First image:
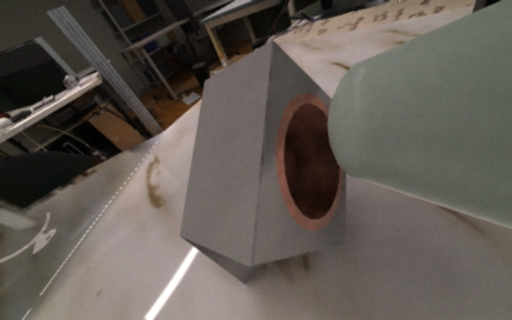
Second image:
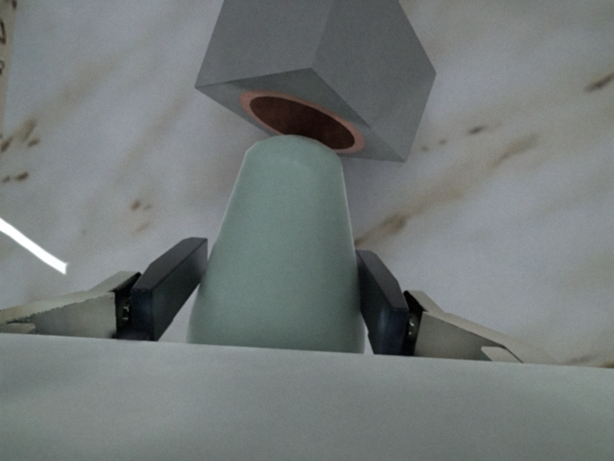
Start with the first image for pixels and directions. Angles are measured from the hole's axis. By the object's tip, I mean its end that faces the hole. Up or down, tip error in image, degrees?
Up 7°

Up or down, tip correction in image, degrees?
Down 7°

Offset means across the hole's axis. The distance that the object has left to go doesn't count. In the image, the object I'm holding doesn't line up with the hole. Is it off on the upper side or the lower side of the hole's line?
upper

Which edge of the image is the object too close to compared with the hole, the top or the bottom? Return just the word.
top

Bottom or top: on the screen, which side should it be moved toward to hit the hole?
bottom

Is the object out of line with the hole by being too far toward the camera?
Yes

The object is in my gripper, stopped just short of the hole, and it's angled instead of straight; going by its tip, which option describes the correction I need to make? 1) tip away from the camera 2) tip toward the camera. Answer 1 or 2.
1

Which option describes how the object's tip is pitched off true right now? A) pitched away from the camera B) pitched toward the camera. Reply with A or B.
B

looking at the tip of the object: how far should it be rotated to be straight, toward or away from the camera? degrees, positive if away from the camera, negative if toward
+18°
